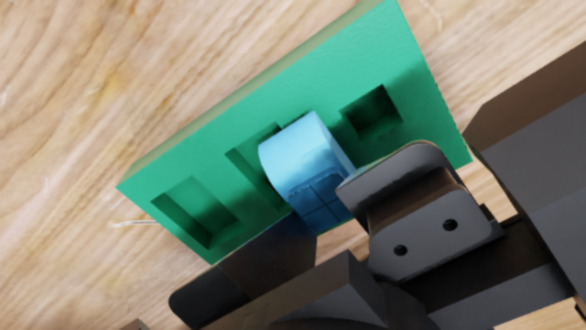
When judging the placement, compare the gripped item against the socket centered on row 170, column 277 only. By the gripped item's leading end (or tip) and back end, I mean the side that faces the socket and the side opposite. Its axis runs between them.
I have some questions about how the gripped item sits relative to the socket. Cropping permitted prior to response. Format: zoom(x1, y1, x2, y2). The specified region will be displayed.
zoom(180, 0, 490, 310)
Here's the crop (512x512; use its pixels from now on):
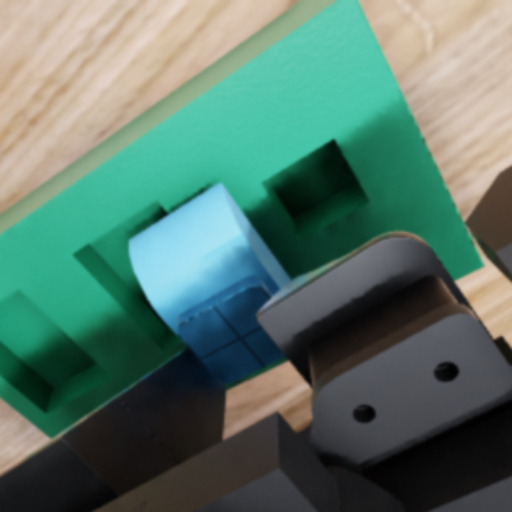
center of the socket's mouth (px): (160, 282)
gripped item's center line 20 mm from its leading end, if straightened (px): (222, 310)
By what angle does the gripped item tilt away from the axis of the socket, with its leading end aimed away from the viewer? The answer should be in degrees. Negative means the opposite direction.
0.1
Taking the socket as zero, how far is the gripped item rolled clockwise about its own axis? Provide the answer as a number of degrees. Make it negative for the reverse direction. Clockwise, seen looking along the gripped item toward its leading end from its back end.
0.0
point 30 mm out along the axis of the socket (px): (156, 342)
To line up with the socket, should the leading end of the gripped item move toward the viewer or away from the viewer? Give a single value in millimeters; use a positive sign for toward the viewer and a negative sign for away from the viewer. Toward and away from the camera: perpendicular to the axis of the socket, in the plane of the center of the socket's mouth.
-12.5
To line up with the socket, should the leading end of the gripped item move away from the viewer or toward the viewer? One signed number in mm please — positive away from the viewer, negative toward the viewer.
12.5
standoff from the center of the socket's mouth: 11.3 mm
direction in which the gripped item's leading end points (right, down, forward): [-0.01, -0.55, 0.83]
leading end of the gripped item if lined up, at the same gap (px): (159, 303)
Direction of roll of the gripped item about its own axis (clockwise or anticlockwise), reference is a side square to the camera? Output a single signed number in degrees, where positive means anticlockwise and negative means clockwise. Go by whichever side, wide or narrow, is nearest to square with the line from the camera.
27.8
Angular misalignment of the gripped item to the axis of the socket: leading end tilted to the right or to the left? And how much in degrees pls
left, 0.9 degrees
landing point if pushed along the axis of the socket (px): (217, 250)
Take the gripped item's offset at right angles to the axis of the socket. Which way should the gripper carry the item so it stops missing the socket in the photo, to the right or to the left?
It should carry it to the left.
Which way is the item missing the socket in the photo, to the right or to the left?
It's missing it to the right.
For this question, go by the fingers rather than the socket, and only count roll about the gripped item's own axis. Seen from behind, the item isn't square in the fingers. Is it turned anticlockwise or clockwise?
clockwise
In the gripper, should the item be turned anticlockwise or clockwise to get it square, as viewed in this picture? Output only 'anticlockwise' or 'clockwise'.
anticlockwise
